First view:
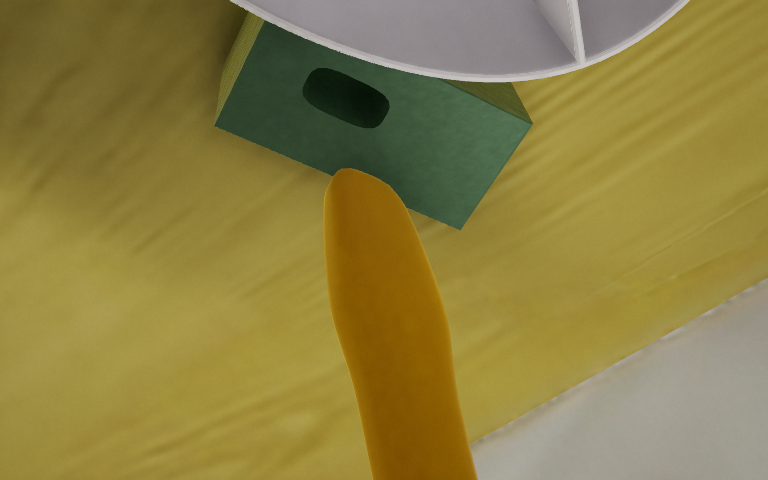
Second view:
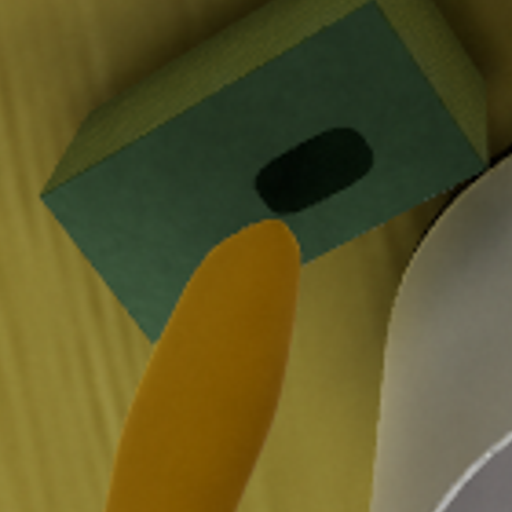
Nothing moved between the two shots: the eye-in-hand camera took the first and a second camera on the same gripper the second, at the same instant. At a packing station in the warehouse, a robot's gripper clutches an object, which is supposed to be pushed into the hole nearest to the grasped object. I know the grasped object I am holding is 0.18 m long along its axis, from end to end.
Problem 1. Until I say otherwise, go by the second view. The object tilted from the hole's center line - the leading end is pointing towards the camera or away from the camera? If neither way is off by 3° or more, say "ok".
ok

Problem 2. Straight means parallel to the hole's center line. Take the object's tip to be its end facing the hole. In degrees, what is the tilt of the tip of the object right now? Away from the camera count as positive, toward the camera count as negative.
-2°

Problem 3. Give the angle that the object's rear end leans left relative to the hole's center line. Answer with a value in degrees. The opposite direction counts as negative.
1

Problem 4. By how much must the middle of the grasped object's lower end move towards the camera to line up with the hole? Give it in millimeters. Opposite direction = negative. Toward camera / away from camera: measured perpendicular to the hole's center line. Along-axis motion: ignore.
-0.4
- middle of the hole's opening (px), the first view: (346, 98)
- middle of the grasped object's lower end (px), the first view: (360, 180)
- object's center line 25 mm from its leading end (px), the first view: (374, 243)
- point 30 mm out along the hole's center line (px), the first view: (354, 155)
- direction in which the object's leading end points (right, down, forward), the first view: [-0.13, -0.56, 0.82]
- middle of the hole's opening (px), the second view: (313, 171)
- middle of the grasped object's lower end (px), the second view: (255, 238)
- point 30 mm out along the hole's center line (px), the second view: (295, 252)
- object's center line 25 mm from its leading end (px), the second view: (228, 324)
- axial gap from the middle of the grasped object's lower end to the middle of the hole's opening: 29.7 mm
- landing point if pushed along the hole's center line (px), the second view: (277, 160)
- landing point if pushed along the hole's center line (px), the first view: (352, 122)
